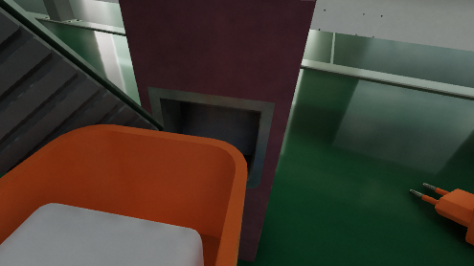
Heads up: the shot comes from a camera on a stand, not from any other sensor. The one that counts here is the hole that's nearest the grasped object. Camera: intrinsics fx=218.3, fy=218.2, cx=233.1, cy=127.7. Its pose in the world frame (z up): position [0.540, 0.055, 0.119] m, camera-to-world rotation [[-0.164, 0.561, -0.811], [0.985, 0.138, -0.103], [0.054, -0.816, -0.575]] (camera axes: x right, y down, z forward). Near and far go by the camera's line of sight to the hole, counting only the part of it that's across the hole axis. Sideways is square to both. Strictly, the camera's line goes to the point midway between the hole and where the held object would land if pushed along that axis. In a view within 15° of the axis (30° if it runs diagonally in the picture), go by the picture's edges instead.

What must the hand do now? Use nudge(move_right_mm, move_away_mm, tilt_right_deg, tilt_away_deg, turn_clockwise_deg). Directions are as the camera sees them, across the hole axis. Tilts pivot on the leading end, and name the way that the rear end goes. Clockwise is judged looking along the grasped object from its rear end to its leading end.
nudge(4.4, 10.0, 0, 0, 1)

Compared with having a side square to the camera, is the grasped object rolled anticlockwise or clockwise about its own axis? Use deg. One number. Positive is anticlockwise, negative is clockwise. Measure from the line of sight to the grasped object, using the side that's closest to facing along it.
23

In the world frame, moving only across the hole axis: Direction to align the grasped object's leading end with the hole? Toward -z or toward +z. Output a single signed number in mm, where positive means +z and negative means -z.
-10.9

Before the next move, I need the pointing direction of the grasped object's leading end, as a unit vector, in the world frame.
[-1.00, 0.00, 0.01]

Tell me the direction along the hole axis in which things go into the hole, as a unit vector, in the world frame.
[-1.00, 0.00, 0.00]
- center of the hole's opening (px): (209, 144)
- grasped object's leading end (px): (172, 188)
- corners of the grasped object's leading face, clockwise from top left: (92, 121), (236, 141), (230, 237), (131, 218)
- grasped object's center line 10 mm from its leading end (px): (151, 230)
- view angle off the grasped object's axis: 56°
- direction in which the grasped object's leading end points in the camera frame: [0.16, -0.57, 0.81]
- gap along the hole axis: 29.8 mm
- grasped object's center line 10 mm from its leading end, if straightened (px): (151, 230)
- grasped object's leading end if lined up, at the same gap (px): (180, 217)
